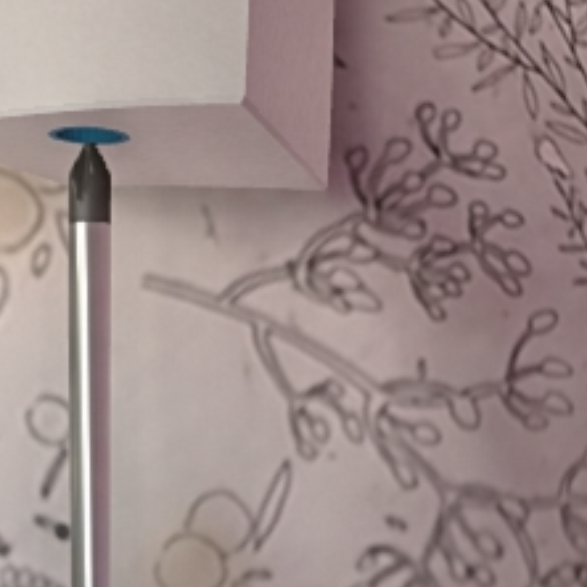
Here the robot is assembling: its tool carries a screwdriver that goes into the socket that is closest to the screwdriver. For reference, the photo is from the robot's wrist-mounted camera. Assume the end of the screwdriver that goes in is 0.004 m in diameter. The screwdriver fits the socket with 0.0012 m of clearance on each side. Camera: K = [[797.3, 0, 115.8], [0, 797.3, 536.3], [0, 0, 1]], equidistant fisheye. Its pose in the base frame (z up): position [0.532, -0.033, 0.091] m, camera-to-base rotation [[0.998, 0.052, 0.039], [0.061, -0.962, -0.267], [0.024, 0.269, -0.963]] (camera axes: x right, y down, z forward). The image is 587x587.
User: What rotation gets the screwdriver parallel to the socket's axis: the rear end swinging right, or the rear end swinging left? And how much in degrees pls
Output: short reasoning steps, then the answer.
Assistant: Leading end at (89, 143)
30 mm back along its center line: (89, 458)
If it were straight, that would be at (71, 460)
The difference has a component of 17.8 px right
At about 10.51 px/mm, that's 17.8 / 10.51 = 1.7 mm
Its rear end leans asin(1.7 / 30) = 3° that way, so its leading end points left
Answer: Left, 3°

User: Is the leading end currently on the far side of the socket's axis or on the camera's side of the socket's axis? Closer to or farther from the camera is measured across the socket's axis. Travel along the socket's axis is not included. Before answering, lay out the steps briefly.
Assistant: Leading end at (89, 143), socket at (89, 136)
Gap along the axis ≈ 1.5 mm
Pushed straight in, it lands at (90, 128)
Its miss has a component of 7.8 px towards the camera
Scale that way ≈ 2.37 px/mm
Offset = 7.8 / 2.37 = 3.3 mm
Answer: Camera's side

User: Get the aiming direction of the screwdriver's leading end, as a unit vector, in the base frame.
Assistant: [-0.06, 1.00, 0.04]

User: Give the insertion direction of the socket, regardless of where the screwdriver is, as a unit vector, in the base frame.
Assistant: [0.00, 1.00, 0.00]

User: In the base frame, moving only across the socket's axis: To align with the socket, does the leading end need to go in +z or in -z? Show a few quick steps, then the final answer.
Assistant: Move right ≈ -0.1 mm, along [1.00, 0.00, -0.02]
Move away from the camera ≈ 3.3 mm, along [-0.02, 0.00, -1.00]
z: -0.1 × -0.02 + 3.3 × -1.0 = -3.3 mm
Answer: -z
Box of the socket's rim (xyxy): [55, 128, 122, 143]
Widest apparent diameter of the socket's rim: 67 px
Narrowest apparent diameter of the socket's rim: 15 px
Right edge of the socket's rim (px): (123, 138)
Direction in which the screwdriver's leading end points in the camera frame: [0.01, -0.95, -0.30]
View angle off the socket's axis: 77°
